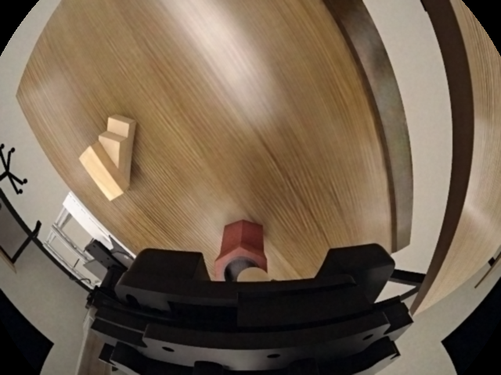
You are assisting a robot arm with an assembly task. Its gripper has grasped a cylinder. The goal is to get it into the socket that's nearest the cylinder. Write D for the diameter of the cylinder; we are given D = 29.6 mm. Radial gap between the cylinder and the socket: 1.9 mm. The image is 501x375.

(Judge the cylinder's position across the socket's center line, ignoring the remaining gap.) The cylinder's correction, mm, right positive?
-11 mm

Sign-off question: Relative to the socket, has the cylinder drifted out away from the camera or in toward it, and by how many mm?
Out away from the camera, 2 mm
